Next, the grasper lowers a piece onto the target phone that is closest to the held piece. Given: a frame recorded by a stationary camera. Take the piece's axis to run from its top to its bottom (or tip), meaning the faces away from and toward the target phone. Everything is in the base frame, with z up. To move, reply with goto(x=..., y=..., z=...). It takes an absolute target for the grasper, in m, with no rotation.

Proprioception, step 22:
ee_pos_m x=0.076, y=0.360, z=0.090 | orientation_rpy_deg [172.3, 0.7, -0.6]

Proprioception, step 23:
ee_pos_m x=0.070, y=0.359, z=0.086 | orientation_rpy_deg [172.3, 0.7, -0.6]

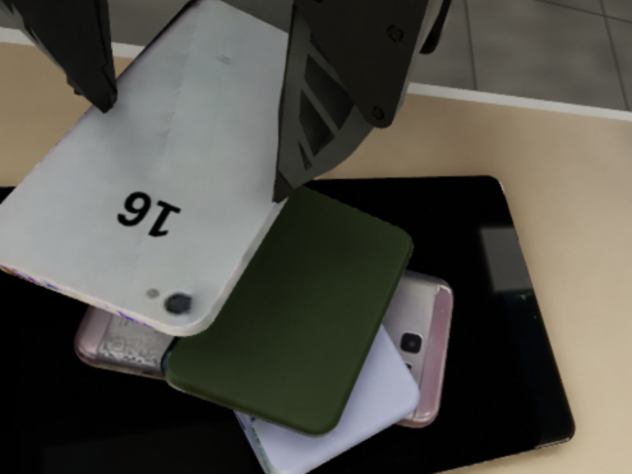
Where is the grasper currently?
x=0.070, y=0.359, z=0.086
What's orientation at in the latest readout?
[172.3, 0.7, -0.6]
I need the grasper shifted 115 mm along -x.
goto(x=-0.045, y=0.359, z=0.086)
